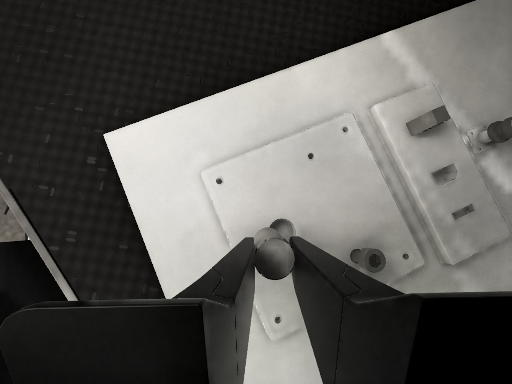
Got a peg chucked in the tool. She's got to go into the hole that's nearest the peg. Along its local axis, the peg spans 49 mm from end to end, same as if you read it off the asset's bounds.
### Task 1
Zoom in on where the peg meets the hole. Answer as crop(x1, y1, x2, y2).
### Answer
crop(220, 190, 320, 290)
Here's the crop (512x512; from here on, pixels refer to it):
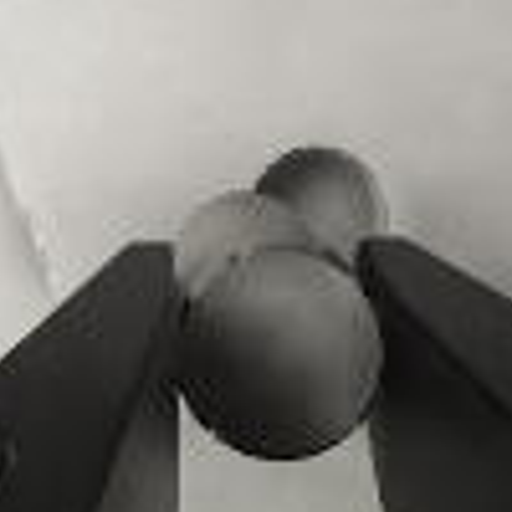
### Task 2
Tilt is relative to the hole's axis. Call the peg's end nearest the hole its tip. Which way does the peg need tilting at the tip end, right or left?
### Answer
Left
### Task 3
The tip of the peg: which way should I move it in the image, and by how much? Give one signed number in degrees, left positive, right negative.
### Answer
4°
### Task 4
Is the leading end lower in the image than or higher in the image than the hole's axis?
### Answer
Lower
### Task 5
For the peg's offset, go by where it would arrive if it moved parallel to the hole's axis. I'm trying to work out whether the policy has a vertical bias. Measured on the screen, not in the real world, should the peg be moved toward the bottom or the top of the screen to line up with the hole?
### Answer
Top
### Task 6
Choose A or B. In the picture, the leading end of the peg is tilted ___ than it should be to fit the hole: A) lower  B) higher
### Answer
B
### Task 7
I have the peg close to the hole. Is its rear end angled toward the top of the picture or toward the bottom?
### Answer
Bottom
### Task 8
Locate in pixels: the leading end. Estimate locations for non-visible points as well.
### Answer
[242, 262]
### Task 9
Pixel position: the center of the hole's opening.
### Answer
[319, 218]
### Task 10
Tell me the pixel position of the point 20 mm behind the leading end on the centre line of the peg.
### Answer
[254, 290]
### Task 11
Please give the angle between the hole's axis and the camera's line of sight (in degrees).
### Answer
11°
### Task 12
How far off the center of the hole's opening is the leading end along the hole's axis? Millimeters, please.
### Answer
Unclear when looking along the axis: probably 0 to 16 mm. A look from the side would settle it.
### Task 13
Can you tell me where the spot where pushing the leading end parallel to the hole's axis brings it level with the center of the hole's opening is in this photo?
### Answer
[234, 257]
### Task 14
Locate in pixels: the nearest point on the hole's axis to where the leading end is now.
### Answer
[332, 220]
